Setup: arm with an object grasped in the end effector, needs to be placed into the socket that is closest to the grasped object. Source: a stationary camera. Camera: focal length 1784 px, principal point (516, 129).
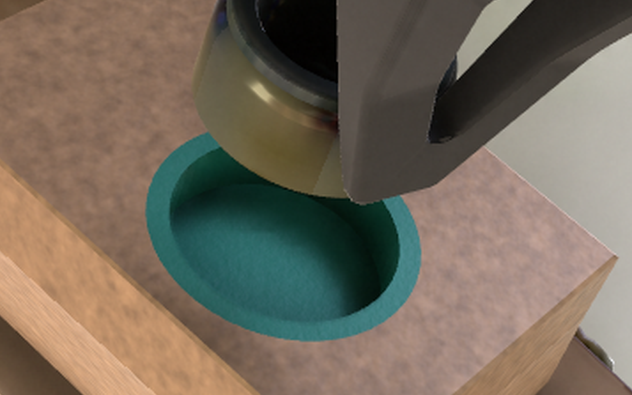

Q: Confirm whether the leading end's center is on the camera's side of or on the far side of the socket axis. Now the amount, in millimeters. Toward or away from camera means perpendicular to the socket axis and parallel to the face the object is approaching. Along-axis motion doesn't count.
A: Camera's side, 4.6 mm

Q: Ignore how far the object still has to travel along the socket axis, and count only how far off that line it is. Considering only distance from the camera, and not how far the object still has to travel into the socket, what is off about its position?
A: It is too close to the camera

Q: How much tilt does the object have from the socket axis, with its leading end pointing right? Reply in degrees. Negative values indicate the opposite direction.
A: -1

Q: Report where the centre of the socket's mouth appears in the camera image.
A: (286, 227)

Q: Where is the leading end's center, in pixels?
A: (311, 108)

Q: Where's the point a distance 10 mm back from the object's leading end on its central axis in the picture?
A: (330, 60)

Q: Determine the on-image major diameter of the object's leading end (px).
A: 246 px

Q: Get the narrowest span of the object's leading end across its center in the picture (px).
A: 167 px

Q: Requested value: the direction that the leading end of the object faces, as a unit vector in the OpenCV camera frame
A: [-0.35, 0.67, 0.65]

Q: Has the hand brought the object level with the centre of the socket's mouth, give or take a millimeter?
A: No

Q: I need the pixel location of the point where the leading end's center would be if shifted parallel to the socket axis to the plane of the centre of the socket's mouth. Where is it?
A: (260, 241)

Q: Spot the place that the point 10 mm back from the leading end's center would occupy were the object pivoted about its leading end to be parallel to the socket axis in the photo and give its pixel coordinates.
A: (329, 59)
